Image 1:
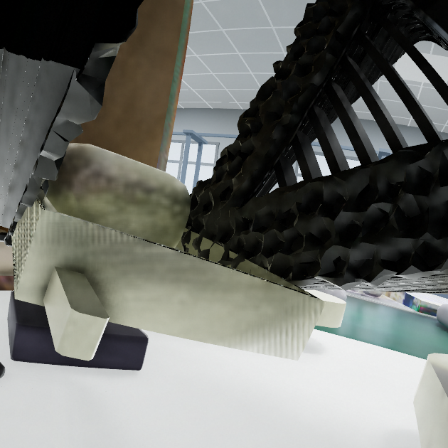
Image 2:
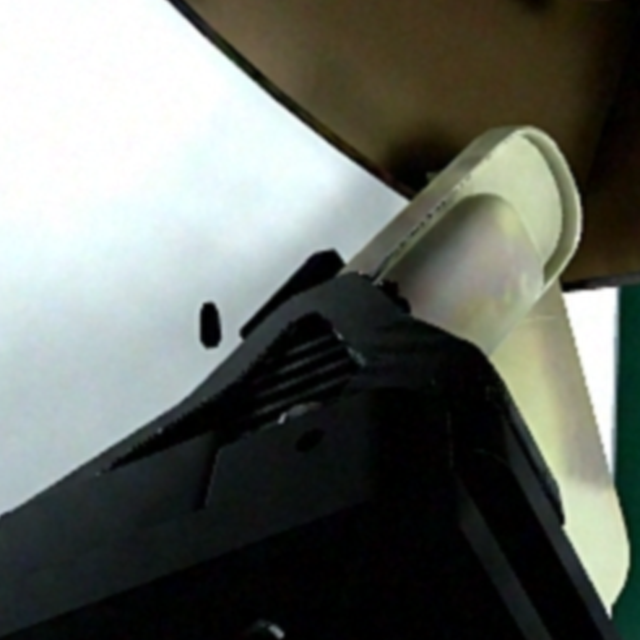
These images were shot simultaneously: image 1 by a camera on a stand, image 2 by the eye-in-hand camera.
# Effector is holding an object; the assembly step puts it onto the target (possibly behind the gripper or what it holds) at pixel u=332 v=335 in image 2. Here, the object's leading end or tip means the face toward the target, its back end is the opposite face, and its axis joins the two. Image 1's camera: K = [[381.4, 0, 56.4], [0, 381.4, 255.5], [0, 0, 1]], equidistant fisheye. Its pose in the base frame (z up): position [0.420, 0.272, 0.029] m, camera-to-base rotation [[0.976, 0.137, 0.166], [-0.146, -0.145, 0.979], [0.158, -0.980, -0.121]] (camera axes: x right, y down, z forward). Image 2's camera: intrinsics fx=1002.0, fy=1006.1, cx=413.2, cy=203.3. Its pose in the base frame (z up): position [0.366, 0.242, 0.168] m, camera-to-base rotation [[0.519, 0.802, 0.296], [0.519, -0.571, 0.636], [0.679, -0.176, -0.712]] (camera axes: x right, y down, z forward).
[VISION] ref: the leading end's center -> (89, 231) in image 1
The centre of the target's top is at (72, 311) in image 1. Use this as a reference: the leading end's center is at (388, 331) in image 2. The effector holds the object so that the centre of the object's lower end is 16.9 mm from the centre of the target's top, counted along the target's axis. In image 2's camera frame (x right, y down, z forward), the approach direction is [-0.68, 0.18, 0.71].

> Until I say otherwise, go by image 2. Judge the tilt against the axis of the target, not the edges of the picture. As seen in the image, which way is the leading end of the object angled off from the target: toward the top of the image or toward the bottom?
top
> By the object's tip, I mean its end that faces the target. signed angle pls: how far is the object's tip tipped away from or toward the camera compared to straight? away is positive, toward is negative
+2°
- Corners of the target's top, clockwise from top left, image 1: (9, 289), (112, 301), (152, 338), (14, 325)
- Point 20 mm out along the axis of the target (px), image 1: (88, 216)
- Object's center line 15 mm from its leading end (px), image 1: (113, 161)
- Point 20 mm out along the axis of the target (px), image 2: (398, 326)
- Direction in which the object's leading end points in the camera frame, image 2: [-0.66, -0.01, 0.75]
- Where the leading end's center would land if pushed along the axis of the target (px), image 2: (333, 338)
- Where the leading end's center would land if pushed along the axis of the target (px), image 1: (75, 312)
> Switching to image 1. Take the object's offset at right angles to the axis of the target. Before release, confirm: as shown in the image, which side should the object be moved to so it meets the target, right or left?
Left
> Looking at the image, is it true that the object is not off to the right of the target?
No
